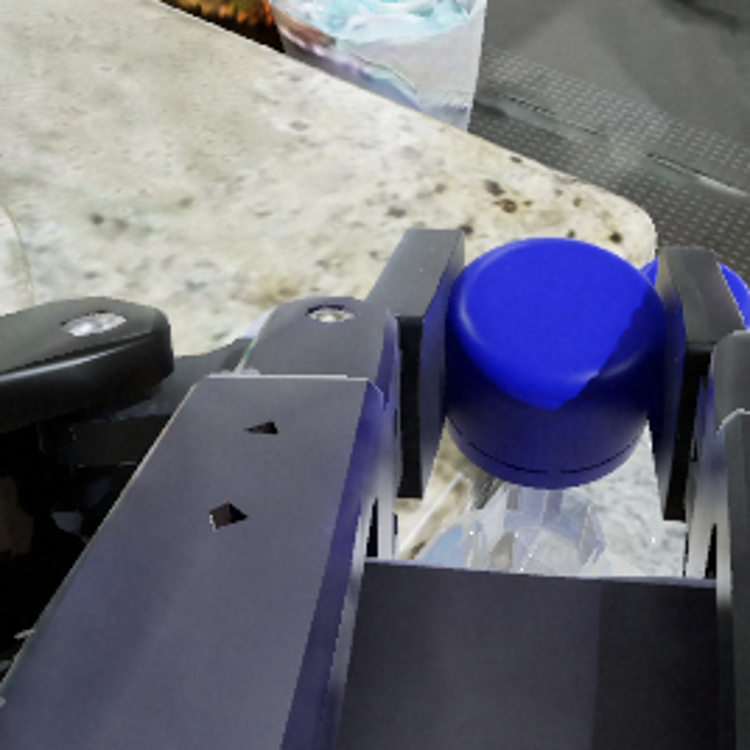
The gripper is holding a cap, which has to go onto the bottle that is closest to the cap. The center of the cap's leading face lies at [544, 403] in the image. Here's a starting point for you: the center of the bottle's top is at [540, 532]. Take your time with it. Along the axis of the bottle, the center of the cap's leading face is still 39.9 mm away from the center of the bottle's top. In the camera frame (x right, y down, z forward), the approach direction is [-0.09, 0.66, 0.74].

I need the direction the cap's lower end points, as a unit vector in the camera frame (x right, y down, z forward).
[-0.10, 0.66, 0.74]
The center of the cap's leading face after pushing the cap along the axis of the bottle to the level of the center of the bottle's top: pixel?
[525, 543]
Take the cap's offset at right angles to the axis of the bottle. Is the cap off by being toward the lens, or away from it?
Toward the lens, 3 mm.
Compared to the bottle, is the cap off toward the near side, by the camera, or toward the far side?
Toward the near side, 3 mm.
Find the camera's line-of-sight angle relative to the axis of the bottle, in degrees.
30.3°
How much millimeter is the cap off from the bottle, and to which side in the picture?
2 mm to the left
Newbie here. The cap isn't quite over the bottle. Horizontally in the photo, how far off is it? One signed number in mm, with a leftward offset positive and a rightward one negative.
+2 mm
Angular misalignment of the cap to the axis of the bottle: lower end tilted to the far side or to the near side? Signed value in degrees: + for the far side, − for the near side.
-0.1
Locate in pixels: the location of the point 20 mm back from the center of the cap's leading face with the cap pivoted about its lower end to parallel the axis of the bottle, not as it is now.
[557, 304]
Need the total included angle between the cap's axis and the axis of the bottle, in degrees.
0.2°
